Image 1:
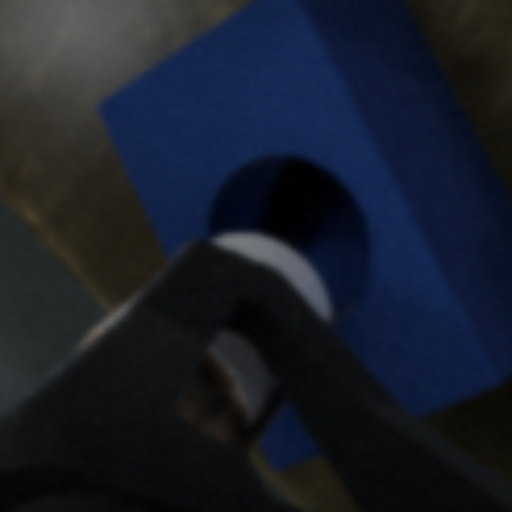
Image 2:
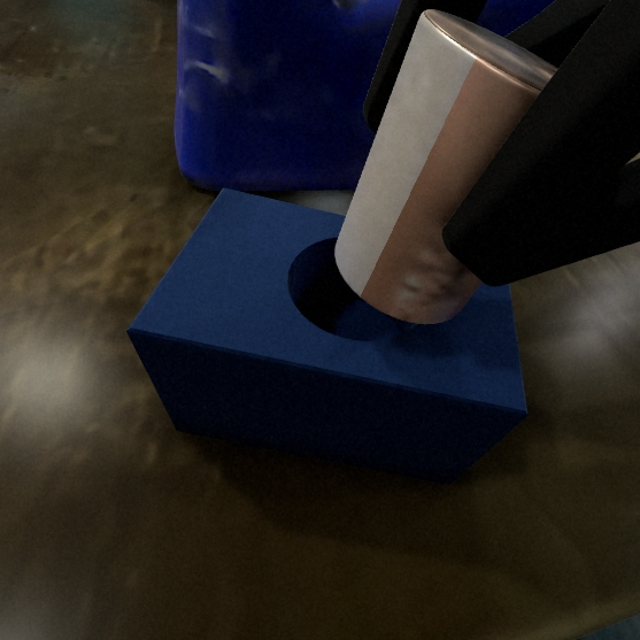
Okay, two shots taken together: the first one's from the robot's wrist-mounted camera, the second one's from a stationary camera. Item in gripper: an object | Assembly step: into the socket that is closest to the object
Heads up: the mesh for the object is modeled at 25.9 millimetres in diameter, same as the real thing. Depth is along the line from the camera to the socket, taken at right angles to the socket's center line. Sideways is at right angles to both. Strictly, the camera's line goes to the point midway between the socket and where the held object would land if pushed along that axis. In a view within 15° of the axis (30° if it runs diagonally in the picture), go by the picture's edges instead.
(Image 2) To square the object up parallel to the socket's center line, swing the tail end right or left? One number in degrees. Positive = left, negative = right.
9
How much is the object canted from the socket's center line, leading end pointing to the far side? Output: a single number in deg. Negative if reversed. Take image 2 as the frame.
-6
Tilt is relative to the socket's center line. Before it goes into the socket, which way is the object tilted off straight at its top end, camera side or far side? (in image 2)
Far side
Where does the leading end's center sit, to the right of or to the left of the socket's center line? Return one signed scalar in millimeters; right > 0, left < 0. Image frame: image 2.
7.2
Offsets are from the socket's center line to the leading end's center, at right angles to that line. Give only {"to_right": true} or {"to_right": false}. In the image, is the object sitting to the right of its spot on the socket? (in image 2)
{"to_right": true}
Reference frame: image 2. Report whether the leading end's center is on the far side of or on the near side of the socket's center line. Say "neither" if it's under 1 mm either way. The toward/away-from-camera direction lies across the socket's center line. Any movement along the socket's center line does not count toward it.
near side
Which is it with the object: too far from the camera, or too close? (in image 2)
Too close to the camera, 4.2 mm.
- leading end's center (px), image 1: [253, 309]
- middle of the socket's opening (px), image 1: [286, 246]
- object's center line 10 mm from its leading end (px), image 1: [229, 334]
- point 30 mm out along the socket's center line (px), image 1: [183, 290]
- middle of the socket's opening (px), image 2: [360, 283]
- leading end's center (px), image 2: [400, 272]
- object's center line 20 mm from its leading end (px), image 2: [454, 174]
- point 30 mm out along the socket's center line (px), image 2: [391, 145]
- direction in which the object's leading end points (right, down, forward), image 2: [-0.35, 0.63, 0.70]
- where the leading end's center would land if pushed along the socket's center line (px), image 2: [389, 306]
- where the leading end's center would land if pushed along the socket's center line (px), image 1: [283, 294]
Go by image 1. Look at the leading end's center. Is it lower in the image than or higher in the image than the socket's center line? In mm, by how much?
lower, 6.9 mm
